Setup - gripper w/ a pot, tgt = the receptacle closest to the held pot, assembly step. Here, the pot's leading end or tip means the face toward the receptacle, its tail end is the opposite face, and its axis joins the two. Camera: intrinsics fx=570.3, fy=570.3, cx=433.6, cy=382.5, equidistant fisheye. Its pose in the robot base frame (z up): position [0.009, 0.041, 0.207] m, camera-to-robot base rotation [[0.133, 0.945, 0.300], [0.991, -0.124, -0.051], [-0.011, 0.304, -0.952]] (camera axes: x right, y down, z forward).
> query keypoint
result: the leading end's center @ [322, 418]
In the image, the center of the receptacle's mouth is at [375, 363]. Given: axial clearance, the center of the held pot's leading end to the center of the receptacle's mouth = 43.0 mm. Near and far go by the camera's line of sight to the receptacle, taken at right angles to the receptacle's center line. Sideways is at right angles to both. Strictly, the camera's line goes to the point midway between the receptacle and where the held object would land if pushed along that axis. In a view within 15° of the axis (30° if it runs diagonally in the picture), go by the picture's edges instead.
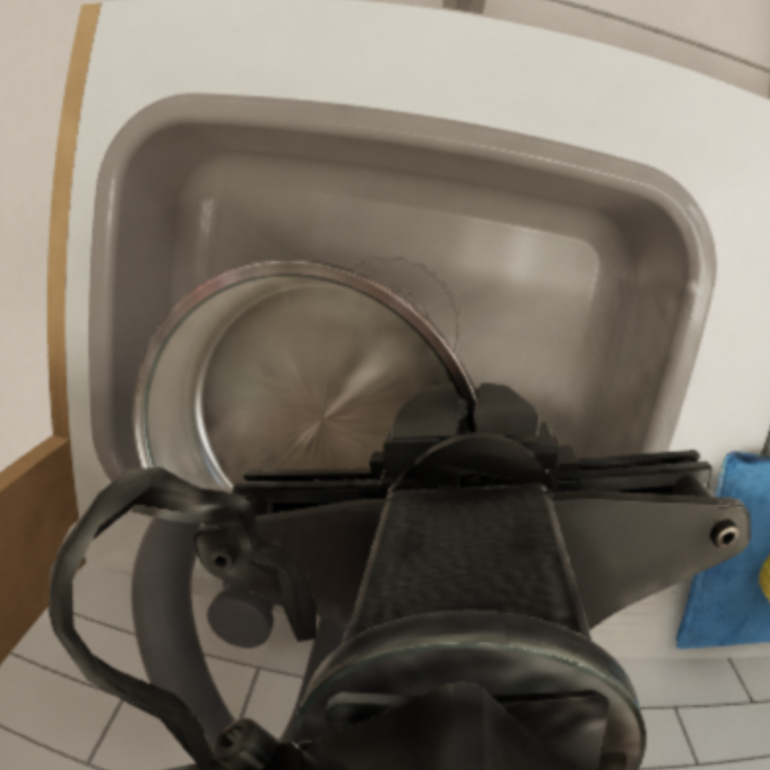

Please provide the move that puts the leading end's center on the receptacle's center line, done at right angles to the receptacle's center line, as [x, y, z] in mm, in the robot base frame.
[-3.7, 12.0, 0.0]

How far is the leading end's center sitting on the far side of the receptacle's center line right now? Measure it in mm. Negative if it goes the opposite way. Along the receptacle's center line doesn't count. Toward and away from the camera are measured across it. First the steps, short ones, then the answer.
Leading end at [322, 418], receptacle at [375, 363]
Gap along the axis ≈ 43.0 mm
Pushed straight in, it lands at [345, 376]
Its miss has a component of 25.3 px away from the camera
Scale that way ≈ 2.58 px/mm
Offset = 25.3 / 2.58 = 9.8 mm
So: 9.8

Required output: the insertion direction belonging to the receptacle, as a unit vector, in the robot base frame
[0.00, 0.00, -1.00]

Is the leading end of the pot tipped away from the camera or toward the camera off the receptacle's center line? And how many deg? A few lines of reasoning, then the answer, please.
Leading end at [322, 418]
20 mm back along its center line: [303, 442]
If it were straight, that would be at [308, 445]
The difference has a component of 1.1 px toward the camera
At about 3.3 px/mm, that's 1.1 / 3.3 = 0.3 mm
Its tail end leans asin(0.3 / 20) = 1° that way, so its leading end points away from the camera
So: away, 1 degree

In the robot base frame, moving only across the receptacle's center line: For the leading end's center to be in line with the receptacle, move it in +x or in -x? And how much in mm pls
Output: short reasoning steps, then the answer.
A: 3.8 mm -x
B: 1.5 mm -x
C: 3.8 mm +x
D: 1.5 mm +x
Move right ≈ 7.8 mm, along [0.56, 0.83, 0.00]
Move away from the camera ≈ -9.8 mm, along [0.83, -0.56, 0.00]
x: 7.8 × 0.56 + -9.8 × 0.83 = -3.8 mm
So: A

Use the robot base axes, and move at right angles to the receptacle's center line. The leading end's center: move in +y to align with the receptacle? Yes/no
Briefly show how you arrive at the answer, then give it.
Move right ≈ 7.8 mm, along [0.56, 0.83, 0.00]
Move away from the camera ≈ -9.8 mm, along [0.83, -0.56, 0.00]
y: 7.8 × 0.83 + -9.8 × -0.56 = 12.0 mm
So: yes

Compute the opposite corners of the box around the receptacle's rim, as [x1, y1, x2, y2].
[109, 114, 715, 579]

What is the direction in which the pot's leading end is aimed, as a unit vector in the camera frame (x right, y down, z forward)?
[0.08, -0.26, 0.96]

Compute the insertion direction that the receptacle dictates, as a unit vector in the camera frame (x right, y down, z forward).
[0.01, -0.30, 0.95]

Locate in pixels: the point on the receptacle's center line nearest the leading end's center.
[359, 402]
